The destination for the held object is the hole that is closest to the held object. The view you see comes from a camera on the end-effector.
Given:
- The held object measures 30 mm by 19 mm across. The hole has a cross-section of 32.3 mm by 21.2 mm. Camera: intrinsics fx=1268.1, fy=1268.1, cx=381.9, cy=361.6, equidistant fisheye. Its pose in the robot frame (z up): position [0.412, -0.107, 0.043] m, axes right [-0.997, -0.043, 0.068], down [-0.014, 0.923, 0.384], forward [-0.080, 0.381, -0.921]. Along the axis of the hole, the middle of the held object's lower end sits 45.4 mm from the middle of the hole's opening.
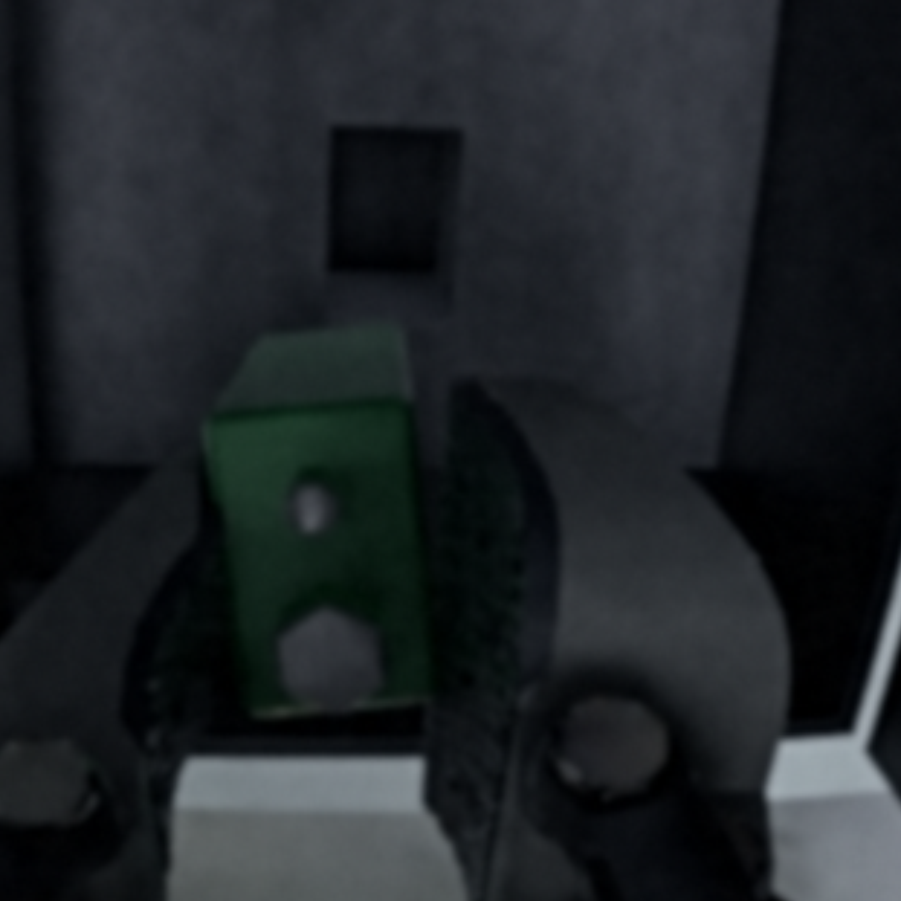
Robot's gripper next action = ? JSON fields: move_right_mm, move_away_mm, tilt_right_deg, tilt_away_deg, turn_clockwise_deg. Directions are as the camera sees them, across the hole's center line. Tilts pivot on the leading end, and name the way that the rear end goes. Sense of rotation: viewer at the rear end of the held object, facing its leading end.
{"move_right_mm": 12.5, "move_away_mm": -14.1, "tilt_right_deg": 1, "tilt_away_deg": 14, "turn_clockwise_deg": 8}

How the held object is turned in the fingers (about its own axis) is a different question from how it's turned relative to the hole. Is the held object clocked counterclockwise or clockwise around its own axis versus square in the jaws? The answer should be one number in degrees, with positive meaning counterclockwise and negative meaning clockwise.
7

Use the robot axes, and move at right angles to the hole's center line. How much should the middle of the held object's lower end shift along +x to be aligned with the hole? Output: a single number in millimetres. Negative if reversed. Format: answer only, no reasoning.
-10

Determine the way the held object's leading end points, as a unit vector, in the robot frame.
[-0.07, 0.23, -0.97]

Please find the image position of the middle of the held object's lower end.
(339,442)

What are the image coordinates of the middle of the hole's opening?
(392,224)

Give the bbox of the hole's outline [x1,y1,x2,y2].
[322, 123, 465, 321]

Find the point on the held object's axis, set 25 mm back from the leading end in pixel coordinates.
(333,493)

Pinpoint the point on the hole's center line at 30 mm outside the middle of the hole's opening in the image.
(409,286)

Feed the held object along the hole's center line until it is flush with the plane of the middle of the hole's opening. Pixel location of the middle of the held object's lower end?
(329,319)

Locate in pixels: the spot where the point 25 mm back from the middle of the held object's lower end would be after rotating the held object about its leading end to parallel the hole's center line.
(347,541)
